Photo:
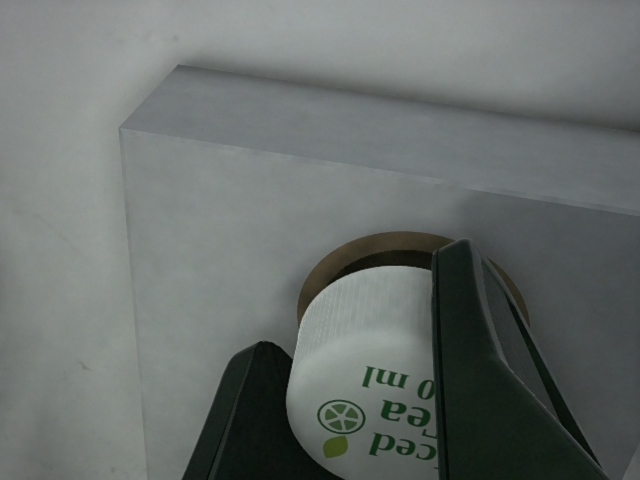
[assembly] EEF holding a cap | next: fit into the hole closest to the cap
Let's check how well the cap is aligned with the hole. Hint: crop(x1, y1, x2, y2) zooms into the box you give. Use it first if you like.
crop(180, 80, 550, 450)
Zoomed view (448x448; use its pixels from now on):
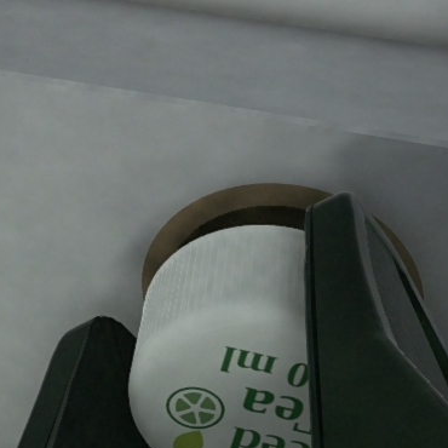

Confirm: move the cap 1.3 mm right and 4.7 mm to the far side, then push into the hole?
No. Swing the cap's back end 3.5 degrees left, pivoting on its leading end. Then make that move, and slide it straight in.
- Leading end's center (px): (264, 324)
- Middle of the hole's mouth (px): (278, 301)
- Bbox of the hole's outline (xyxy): [165, 205, 397, 385]
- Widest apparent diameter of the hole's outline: 233 px
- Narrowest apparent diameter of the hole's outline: 177 px
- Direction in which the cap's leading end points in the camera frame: [0.13, -0.54, 0.83]
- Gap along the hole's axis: 10.4 mm
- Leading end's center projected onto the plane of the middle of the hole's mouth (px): (273, 273)
